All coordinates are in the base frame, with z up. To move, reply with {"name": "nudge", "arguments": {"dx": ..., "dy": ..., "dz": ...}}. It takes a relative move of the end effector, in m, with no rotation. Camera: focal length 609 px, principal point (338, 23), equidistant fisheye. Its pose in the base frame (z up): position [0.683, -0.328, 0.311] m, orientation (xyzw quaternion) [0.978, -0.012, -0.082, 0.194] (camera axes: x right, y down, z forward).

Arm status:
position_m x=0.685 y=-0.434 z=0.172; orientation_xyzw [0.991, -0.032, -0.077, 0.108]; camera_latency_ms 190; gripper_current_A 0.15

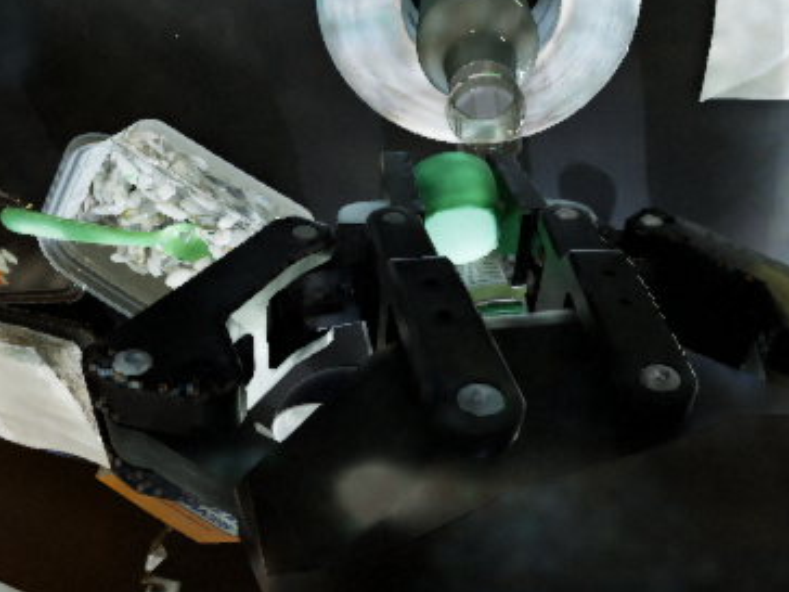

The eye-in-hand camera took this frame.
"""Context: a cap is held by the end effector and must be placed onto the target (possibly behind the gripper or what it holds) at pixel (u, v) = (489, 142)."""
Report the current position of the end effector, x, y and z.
x=0.685 y=-0.434 z=0.172

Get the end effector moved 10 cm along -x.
{"name": "nudge", "arguments": {"dx": -0.100, "dy": 0.000, "dz": 0.000}}

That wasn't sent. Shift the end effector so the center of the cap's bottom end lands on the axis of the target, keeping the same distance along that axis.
{"name": "nudge", "arguments": {"dx": 0.012, "dy": 0.005, "dz": 0.000}}
